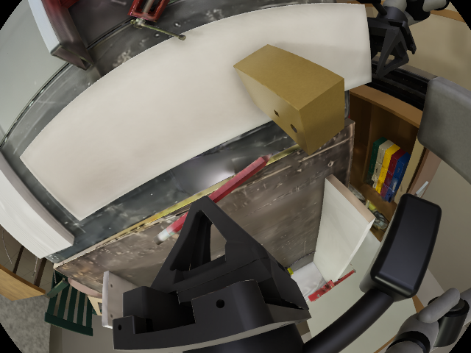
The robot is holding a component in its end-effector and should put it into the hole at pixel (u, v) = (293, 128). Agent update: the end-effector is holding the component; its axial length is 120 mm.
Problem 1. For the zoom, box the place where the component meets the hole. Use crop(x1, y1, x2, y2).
crop(230, 90, 330, 190)
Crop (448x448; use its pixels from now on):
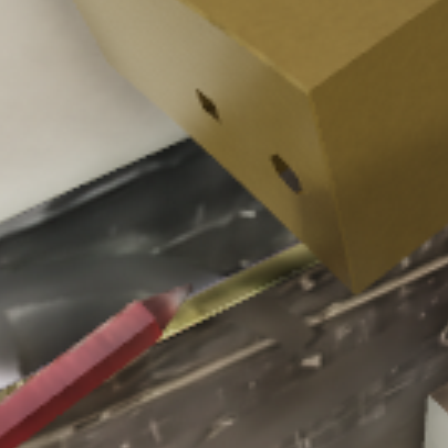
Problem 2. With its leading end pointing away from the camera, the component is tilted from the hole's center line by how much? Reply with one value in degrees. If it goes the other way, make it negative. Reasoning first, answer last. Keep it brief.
If it were straight, the component would be seen about 84° from end-on
It's seen about 75° from end-on
Its back end leans 84 - 75 = 9° towards the camera, so its leading end points away from the camera
=> +9
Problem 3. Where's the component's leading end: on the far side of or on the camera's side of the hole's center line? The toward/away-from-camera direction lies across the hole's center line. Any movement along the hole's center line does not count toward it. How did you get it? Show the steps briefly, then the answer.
Leading end at (193, 284), hole at (286, 174)
Gap along the axis ≈ 22.8 mm
Pushed straight in, it lands at (294, 209)
Its miss has a component of 14.5 px away from the camera
Scale that way ≈ 1.51 px/mm
Offset = 14.5 / 1.51 = 9.6 mm
=> far side
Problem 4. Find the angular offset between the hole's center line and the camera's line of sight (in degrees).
74 degrees
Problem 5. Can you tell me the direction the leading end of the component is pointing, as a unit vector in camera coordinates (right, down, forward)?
[0.80, -0.60, 0.03]
